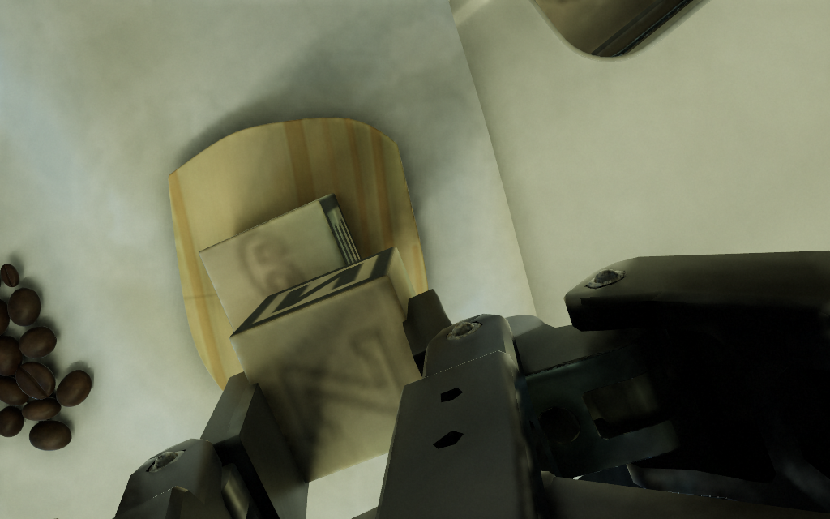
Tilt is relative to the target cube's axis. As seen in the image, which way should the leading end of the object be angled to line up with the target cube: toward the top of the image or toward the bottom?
bottom
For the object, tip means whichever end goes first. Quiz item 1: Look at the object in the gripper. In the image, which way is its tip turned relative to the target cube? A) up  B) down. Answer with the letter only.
A
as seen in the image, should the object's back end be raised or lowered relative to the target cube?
it should be raised.
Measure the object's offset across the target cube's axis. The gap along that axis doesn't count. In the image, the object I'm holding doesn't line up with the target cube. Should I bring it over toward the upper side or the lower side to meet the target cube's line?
upper
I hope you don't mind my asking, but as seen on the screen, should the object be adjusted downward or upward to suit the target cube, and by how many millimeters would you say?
Upward, 9.0 mm
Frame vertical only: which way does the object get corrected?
Toward the top
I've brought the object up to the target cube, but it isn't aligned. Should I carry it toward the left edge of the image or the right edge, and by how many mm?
The left edge, 16.6 mm
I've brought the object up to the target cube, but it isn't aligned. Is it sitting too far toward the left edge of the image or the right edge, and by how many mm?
The right edge, 16.6 mm
